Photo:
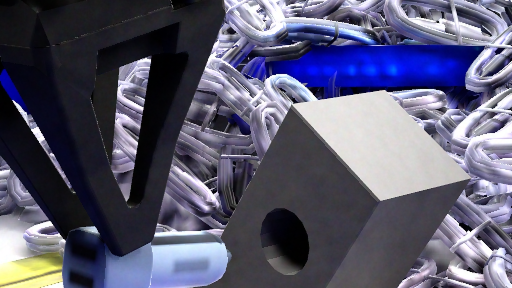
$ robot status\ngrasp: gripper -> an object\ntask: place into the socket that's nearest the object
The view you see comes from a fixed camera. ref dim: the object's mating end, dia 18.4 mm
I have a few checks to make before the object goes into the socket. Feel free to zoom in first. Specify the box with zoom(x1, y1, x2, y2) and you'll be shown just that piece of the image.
zoom(90, 8, 370, 288)
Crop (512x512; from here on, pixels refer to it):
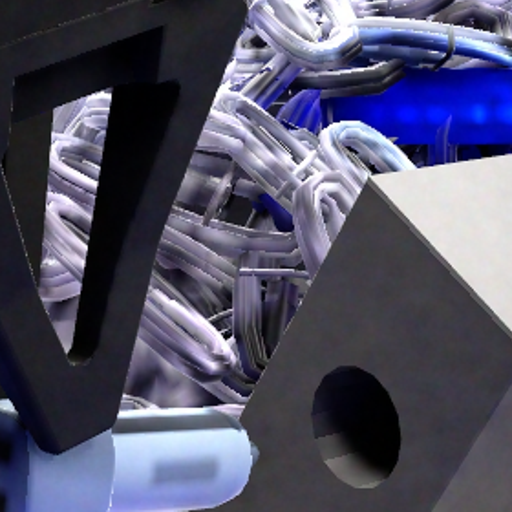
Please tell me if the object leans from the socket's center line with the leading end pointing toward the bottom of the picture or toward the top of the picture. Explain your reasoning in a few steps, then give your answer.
Leading end at (255, 453)
50 mm back along its center line: (39, 469)
If it were straight, that would be at (40, 510)
The difference has a component of 39.0 px toward the top of the picture
At about 5.92 px/mm, that's 39.0 / 5.92 = 6.6 mm
Its tail end leans asin(6.6 / 50) = 8° that way, so its leading end points toward the bottom of the picture
So: Down
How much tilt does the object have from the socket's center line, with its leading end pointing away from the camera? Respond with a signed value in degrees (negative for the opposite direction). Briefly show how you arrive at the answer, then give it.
If it were straight, the object would be seen about 49° from end-on
It's seen about 47° from end-on
Its tail end leans 49 - 47 = 2° nearer to the camera, so its leading end points further from the camera
So: 2
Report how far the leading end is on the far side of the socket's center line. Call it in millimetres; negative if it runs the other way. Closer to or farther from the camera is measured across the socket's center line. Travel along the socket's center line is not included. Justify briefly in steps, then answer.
Leading end at (255, 453), socket at (355, 427)
Gap along the axis ≈ 26.0 mm
Pushed straight in, it lands at (353, 427)
Its miss has a component of 1.8 px further from the camera
Scale that way ≈ 3.57 px/mm
Offset = 1.8 / 3.57 = 0.5 mm
So: 0.5
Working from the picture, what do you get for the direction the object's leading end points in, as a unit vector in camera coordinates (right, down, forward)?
[0.72, 0.01, 0.70]
